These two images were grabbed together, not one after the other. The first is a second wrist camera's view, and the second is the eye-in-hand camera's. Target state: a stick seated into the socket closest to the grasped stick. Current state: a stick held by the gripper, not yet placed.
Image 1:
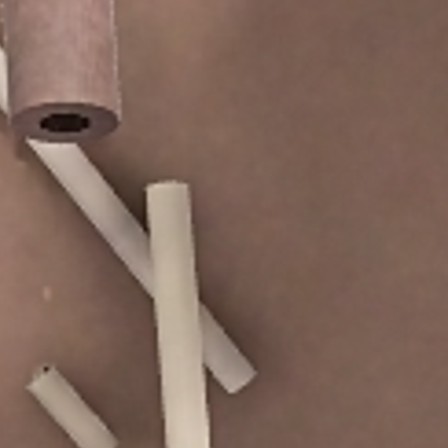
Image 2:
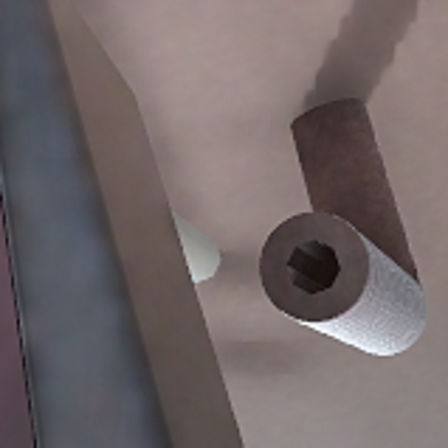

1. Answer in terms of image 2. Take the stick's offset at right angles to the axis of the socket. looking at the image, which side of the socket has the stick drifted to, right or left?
left

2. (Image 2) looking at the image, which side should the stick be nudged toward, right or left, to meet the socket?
right

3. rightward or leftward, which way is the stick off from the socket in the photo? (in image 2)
leftward
